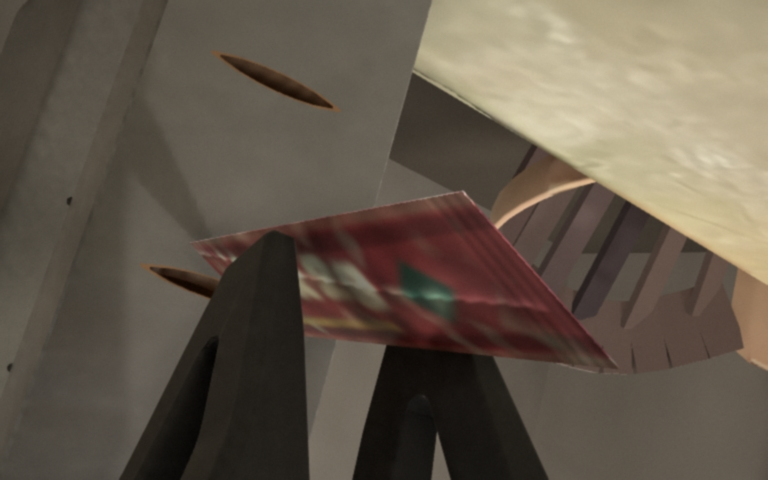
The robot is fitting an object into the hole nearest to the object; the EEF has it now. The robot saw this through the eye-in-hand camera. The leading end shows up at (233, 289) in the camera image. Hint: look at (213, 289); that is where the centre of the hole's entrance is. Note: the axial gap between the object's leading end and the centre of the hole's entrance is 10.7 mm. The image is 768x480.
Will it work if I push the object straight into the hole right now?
Yes. It's lined up and straight, so guide it straight in.
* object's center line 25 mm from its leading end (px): (288, 288)
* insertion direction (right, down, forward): [-0.50, 0.06, 0.87]
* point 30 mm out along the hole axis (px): (274, 286)
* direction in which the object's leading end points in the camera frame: [-0.50, 0.05, 0.87]
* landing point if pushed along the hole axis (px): (214, 289)
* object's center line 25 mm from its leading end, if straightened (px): (288, 286)
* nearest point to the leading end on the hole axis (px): (233, 288)
